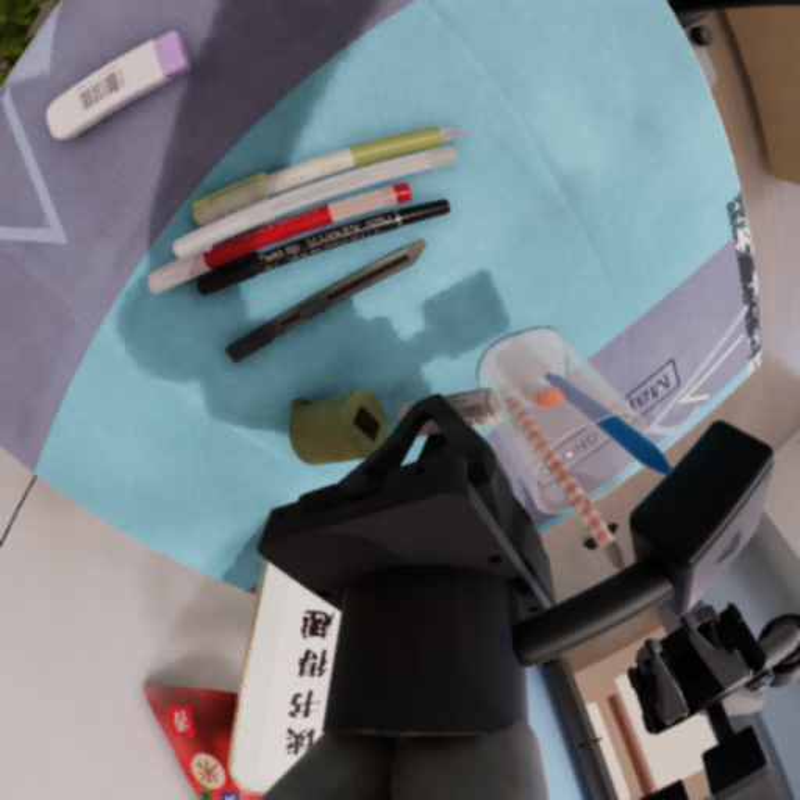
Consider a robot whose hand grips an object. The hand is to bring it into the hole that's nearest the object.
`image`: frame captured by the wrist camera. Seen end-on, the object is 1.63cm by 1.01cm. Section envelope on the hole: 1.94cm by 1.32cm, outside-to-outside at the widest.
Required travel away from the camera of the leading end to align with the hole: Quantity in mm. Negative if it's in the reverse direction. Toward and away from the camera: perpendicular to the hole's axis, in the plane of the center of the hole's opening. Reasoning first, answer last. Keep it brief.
Leading end at (405, 421), hole at (367, 423)
Gap along the axis ≈ 26.8 mm
Pushed straight in, it lands at (367, 429)
Its miss has a component of 1.4 px nearer to the camera
Scale that way ≈ 1.16 px/mm
Offset = 1.4 / 1.16 = 1.2 mm
Answer: +1.2
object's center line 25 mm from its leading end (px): (447, 414)
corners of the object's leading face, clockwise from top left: (399, 405), (415, 423), (411, 437), (395, 419)
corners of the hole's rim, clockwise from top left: (360, 404), (380, 424), (374, 443), (353, 422)
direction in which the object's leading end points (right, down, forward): [-0.81, 0.17, 0.57]
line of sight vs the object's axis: 56°
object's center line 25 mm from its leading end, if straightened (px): (447, 413)
